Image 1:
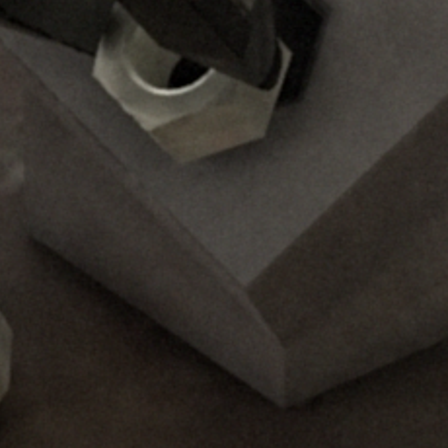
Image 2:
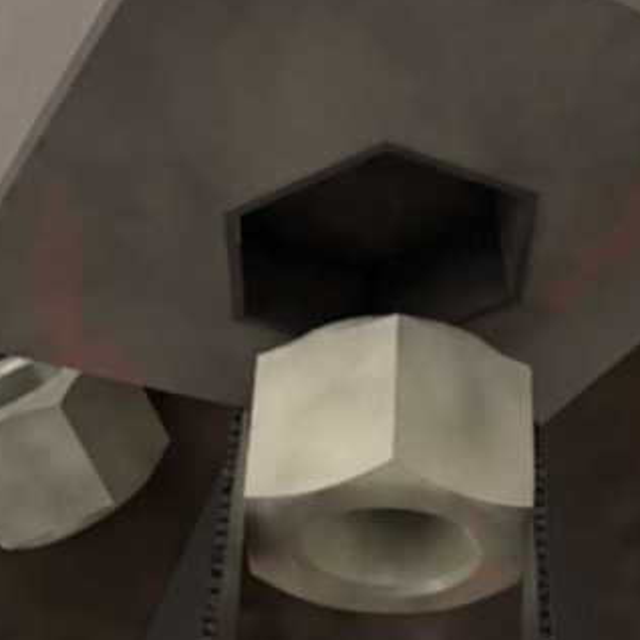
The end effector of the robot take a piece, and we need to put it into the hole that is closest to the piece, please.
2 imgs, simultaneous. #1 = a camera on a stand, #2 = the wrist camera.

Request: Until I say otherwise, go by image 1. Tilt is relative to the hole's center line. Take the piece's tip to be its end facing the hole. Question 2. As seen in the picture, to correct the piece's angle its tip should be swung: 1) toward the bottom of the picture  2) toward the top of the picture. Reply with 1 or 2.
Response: 2

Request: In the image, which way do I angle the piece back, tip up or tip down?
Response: Tip up

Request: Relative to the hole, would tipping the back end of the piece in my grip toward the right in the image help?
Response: Yes

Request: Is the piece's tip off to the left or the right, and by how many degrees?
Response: The right, 7°

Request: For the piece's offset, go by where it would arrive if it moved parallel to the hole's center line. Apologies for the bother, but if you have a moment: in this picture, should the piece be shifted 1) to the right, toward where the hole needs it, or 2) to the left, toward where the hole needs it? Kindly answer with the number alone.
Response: 1

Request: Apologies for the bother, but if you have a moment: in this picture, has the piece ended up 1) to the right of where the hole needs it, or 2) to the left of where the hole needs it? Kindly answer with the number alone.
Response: 2

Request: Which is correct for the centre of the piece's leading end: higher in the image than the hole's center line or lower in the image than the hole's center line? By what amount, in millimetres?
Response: lower, 8.4 mm

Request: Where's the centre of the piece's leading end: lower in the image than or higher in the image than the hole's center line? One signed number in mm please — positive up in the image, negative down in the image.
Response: -8.4
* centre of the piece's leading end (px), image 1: (211, 85)
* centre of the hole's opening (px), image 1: (237, 35)
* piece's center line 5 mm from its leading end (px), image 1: (198, 70)
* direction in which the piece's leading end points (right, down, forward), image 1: [0.31, 0.42, 0.85]
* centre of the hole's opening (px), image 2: (381, 259)
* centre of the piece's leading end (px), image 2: (392, 387)
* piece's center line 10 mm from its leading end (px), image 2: (388, 504)
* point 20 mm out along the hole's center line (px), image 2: (412, 503)
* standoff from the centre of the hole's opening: 5.5 mm
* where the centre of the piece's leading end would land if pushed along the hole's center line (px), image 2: (385, 327)
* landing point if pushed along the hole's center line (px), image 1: (220, 99)

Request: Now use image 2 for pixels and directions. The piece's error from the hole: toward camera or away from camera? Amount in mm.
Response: Away from camera, 8.7 mm.
